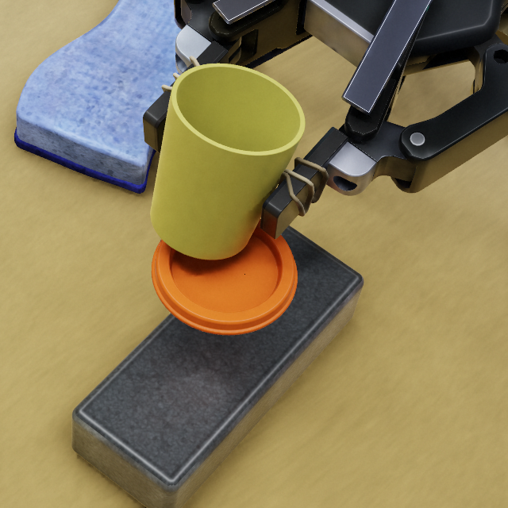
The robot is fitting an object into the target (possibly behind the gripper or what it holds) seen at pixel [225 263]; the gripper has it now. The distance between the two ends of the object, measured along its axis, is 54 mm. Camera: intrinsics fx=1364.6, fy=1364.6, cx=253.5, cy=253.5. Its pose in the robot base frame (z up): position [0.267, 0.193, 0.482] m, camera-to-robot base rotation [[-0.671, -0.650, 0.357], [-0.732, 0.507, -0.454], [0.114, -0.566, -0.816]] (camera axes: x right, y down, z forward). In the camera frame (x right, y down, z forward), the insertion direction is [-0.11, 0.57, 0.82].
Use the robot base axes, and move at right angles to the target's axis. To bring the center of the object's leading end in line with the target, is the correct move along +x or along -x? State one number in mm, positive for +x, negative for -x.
-15
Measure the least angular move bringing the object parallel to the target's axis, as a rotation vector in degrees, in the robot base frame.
[-13, -1, 0]
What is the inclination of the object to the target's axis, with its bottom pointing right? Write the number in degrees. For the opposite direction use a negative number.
-8
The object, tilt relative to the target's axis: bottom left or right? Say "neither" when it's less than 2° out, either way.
Left
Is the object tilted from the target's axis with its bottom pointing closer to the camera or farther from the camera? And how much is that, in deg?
Closer, 11°
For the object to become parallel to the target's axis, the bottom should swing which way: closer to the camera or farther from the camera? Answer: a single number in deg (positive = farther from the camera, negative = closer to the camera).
11
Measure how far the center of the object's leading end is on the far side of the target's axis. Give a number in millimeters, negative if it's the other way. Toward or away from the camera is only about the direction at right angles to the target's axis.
10
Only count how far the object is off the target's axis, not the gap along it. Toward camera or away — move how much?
10 mm toward the camera.
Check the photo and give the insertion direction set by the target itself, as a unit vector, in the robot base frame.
[0.00, 0.00, -1.00]
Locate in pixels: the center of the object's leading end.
x=200, y=223
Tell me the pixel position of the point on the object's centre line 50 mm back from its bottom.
x=235, y=116
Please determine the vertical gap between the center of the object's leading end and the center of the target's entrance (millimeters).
8 mm
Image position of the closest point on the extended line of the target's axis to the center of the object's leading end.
x=228, y=251
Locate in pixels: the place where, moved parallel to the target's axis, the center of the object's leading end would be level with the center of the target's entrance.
x=198, y=236
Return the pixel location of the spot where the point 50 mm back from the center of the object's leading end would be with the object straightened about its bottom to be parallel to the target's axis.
x=212, y=132
